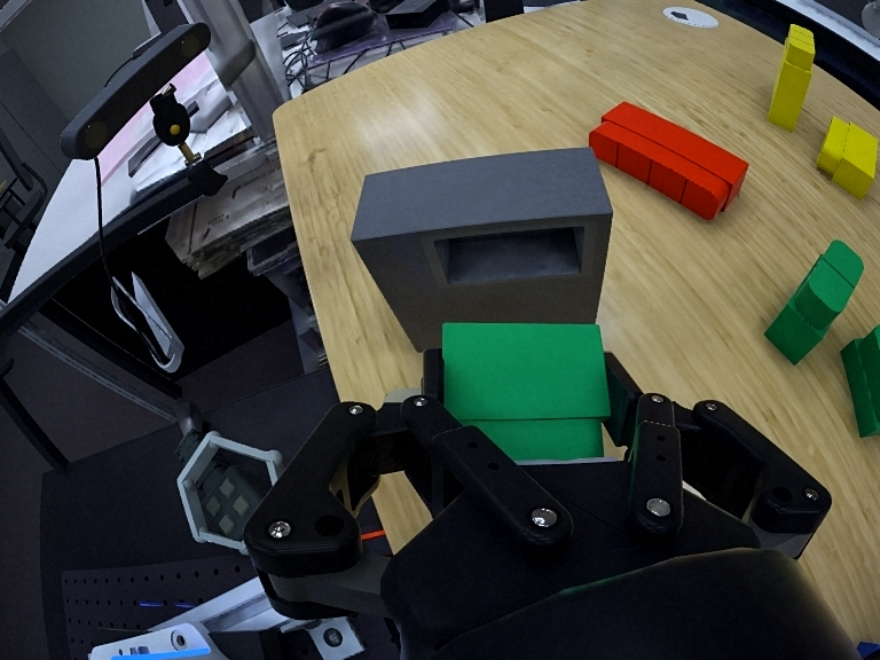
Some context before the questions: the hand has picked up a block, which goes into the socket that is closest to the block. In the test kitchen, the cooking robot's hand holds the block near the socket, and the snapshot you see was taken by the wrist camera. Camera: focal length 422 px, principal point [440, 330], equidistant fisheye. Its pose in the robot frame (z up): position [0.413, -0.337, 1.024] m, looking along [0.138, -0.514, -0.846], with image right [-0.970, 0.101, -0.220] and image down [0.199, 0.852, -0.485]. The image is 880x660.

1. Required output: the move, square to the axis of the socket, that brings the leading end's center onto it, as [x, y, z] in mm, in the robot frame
[-0.1, 0.0, 9.3]
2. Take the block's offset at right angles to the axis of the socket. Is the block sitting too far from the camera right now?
Yes
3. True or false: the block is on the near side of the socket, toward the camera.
False
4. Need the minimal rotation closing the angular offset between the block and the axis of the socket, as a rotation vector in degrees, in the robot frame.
[4, -1, -1]
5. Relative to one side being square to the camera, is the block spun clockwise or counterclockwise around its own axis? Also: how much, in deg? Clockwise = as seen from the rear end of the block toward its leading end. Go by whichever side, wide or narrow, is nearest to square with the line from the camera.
12° clockwise
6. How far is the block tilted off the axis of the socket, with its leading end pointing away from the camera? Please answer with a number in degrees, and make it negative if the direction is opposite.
-4
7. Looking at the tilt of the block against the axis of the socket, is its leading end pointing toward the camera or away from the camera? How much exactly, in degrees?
4° toward
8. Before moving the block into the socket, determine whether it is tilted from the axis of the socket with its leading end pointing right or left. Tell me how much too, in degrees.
1° left
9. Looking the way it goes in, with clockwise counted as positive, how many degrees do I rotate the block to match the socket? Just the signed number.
-13
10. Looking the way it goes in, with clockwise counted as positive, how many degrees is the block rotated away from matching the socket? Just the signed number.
+13
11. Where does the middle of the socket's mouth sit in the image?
[511, 256]
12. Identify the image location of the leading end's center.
[517, 339]
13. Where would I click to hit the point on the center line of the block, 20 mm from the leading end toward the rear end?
[520, 385]
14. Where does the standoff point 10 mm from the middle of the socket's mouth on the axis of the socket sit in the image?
[512, 274]
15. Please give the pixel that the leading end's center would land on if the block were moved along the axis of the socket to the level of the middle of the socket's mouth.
[513, 269]
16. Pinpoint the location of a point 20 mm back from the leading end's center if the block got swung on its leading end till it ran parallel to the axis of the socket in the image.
[519, 384]
